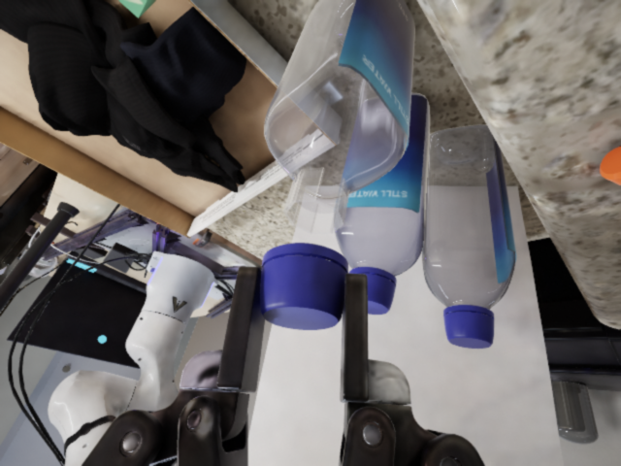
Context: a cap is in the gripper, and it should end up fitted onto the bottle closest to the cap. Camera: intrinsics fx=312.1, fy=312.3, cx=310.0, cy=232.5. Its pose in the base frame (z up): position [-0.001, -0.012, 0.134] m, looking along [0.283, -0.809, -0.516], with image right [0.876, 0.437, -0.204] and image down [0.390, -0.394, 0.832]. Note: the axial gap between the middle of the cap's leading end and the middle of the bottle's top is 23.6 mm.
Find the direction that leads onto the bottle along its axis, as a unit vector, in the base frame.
[0.00, 0.00, -1.00]
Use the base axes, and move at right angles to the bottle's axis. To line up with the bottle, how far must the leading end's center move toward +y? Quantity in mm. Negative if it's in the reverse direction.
-5.3
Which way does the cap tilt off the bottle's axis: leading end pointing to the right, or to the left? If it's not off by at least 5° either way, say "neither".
Left
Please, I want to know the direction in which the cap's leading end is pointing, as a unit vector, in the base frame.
[-0.12, -0.07, -0.99]
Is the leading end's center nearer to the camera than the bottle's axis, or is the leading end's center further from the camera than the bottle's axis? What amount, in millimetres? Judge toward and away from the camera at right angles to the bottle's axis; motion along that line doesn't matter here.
5.2 mm nearer
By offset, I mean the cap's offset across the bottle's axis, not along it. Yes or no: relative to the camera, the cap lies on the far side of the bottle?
No
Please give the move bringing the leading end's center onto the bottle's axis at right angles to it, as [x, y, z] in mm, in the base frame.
[0.7, -5.3, 0.0]
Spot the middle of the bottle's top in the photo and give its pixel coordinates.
[313, 218]
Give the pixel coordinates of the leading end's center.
[305, 262]
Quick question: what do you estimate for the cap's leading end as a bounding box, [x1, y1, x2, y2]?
[263, 240, 348, 279]
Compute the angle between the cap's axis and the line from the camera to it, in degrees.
63
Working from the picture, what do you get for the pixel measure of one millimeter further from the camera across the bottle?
1.3
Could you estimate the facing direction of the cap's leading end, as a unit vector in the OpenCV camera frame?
[0.07, -0.84, 0.53]
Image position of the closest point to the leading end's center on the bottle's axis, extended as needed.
[301, 267]
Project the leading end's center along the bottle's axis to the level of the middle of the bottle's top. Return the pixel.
[317, 211]
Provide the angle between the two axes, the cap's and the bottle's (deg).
8
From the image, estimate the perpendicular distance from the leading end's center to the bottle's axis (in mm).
5.3
